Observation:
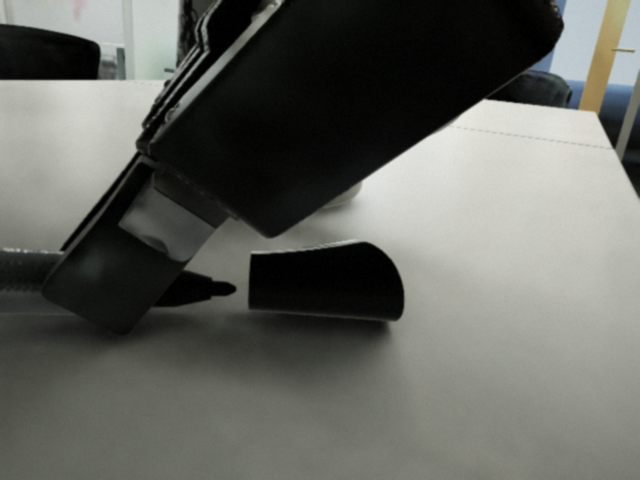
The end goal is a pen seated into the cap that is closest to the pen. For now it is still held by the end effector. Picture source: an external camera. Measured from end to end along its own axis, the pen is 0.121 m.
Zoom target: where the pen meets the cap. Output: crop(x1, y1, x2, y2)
crop(140, 210, 280, 350)
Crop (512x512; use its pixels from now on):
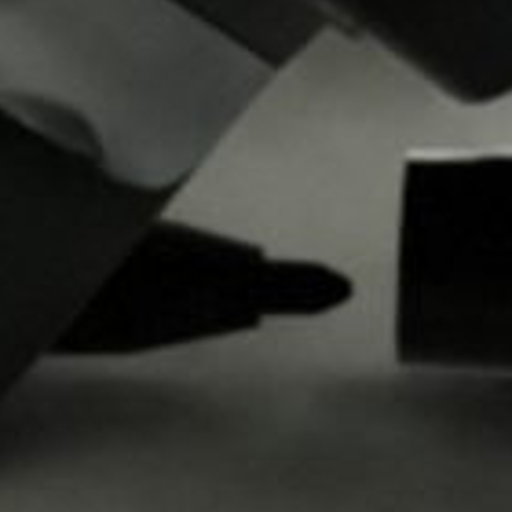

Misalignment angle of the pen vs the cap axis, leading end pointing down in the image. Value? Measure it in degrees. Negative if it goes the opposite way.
+0.5

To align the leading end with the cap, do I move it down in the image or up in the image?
up

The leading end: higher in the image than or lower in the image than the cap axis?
lower

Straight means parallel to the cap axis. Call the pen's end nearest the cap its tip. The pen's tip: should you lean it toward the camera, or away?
toward

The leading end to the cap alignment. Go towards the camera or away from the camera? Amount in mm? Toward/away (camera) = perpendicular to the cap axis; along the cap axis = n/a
Can't tell exactly from this view: somewhere between 10.0 mm towards and 12.0 mm away. A closer look or another angle would help.

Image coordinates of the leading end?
(353, 289)

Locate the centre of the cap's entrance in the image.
(404, 258)

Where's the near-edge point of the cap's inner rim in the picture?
(399, 257)

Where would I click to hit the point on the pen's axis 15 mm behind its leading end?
(143, 282)

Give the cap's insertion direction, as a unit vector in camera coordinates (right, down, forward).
[1.00, 0.04, 0.09]

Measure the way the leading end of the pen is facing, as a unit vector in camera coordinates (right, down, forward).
[0.95, 0.07, 0.31]

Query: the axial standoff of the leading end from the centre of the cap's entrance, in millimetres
3.8 mm

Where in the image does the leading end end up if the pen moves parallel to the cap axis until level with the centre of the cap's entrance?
(405, 291)
